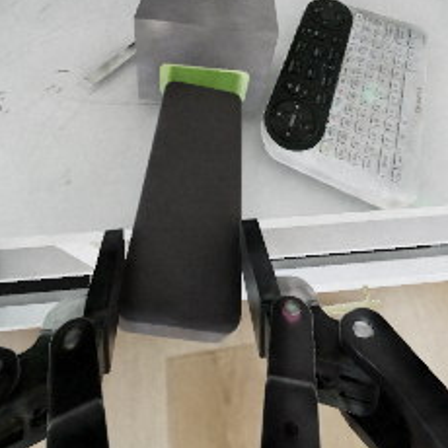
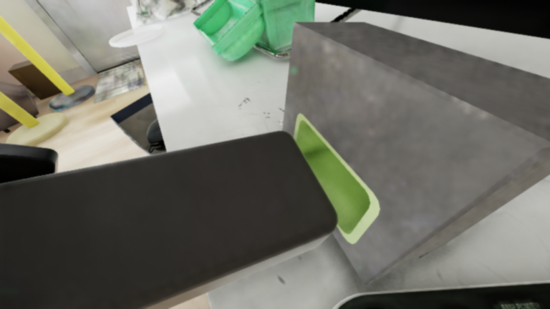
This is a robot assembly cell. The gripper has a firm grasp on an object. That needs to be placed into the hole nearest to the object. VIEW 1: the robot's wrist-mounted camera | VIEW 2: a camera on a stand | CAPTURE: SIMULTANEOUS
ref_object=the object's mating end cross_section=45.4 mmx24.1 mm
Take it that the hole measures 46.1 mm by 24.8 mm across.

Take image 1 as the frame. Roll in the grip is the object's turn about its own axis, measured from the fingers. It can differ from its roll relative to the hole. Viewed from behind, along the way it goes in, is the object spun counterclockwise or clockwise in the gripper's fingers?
clockwise

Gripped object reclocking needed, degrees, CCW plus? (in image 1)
+10.7°

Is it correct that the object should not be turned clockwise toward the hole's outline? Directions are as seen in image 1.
Yes

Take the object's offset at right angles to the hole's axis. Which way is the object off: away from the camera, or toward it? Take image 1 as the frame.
away

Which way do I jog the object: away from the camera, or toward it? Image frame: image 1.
toward

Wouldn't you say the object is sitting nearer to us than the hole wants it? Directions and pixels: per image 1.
No
